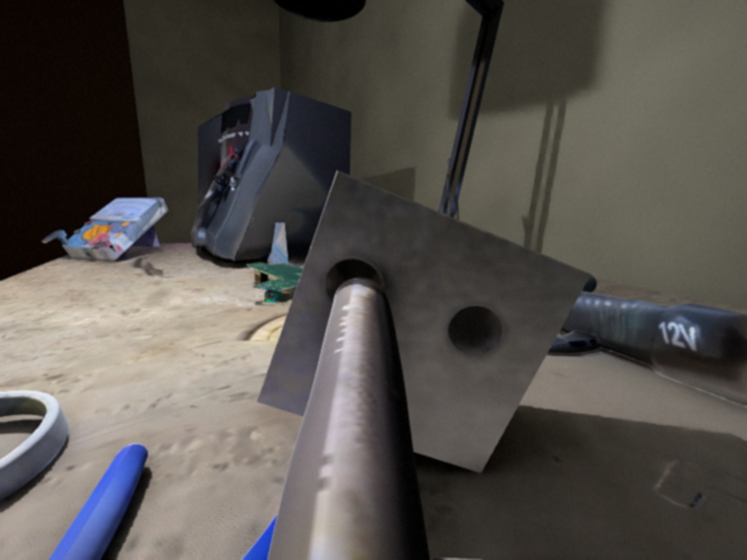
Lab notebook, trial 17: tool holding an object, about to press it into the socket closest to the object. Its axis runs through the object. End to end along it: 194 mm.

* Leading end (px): (361, 302)
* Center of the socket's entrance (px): (353, 286)
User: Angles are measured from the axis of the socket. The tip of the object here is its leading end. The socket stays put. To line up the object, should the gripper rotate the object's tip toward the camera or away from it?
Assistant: Rotate the tip 4° away from the camera.
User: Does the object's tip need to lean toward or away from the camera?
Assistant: It needs to lean away from the camera.
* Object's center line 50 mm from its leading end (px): (360, 397)
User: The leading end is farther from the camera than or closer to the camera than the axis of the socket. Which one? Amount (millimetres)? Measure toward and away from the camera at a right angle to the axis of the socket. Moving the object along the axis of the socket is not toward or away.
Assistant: Farther, 5.1 mm
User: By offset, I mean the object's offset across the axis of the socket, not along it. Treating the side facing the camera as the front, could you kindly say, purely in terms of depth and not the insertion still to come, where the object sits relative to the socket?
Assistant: Behind it
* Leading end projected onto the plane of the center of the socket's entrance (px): (361, 301)
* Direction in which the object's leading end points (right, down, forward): [-0.03, -0.29, 0.96]
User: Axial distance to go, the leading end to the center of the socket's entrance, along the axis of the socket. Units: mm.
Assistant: Unclear when looking along the axis: roughly 0 to 7 mm. A side view would help.
